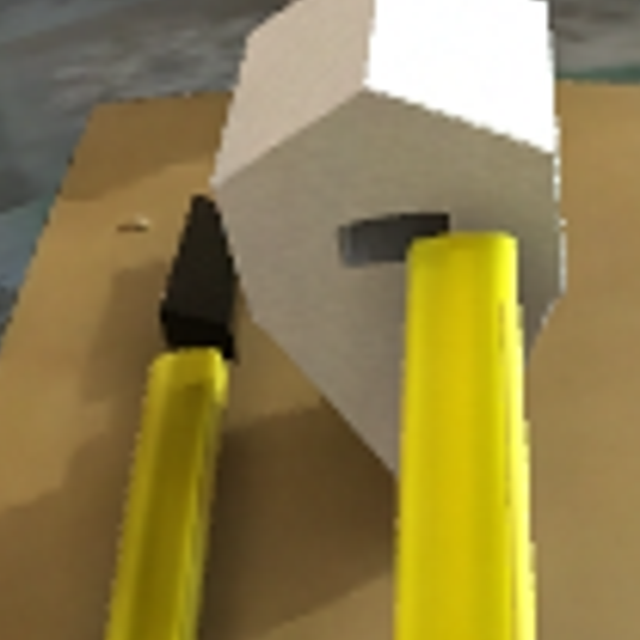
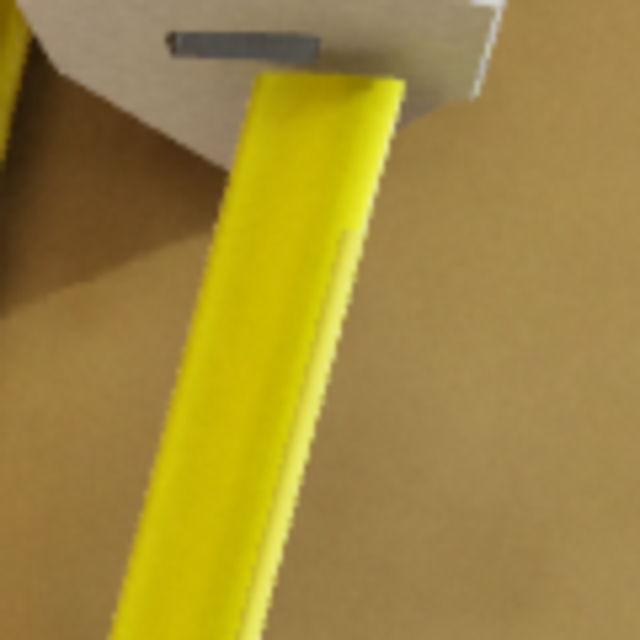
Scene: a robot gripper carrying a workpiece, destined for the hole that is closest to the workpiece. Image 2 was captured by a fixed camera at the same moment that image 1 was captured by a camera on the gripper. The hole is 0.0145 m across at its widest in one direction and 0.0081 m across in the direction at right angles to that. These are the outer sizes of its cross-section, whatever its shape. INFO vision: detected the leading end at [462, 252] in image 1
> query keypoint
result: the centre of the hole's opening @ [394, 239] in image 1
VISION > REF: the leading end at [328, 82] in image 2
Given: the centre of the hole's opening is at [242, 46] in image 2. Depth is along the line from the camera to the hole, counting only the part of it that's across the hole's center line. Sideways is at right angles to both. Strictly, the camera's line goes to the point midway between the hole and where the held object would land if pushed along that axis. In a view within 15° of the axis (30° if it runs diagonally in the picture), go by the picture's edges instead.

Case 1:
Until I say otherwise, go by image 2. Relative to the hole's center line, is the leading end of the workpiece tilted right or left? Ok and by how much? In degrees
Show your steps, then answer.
Leading end at [328, 82]
50 mm back along its center line: [196, 572]
If it were straight, that would be at [192, 573]
The difference has a component of 4.8 px right
At about 10.43 px/mm, that's 4.8 / 10.43 = 0.5 mm
Its rear end leans asin(0.5 / 50) = 1° that way, so its leading end points left
Answer: Left, 1°
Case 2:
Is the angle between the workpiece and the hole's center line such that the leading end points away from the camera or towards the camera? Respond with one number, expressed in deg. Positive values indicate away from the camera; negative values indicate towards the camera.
-3
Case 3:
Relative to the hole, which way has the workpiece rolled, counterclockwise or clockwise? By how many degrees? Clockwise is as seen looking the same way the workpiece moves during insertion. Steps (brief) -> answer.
Across its leading end, its midline runs from [256, 78] to [403, 86]
Matched to the hole, that would run from [256, 78] to [403, 86]
So it's rolled about 0°
Answer: 0°
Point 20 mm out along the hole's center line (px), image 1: [387, 333]
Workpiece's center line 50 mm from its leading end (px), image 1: [461, 547]
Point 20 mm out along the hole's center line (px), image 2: [189, 245]
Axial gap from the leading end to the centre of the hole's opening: 2.6 mm
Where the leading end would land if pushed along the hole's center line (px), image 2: [335, 55]
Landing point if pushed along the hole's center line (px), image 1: [462, 241]
